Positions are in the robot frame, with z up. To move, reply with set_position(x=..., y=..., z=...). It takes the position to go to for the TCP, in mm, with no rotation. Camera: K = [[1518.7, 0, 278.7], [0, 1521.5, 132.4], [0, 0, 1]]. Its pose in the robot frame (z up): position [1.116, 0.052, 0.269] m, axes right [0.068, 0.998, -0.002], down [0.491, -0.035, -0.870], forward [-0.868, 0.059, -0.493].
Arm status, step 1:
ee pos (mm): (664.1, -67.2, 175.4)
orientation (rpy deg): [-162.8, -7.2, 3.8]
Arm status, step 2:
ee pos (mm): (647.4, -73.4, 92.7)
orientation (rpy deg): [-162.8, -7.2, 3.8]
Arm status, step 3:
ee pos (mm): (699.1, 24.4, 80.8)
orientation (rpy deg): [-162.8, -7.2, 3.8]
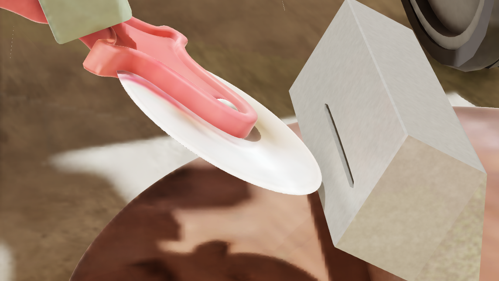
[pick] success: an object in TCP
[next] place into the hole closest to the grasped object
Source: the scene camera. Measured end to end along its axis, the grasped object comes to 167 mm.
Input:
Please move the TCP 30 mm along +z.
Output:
set_position(x=699.1, y=24.4, z=110.8)
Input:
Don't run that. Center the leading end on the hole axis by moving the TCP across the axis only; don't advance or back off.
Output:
set_position(x=686.9, y=27.5, z=86.1)
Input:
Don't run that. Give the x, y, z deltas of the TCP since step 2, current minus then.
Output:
(51.7, 97.8, -11.9)
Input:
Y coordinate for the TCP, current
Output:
24.4
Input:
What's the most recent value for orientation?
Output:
[-162.8, -7.2, 3.8]
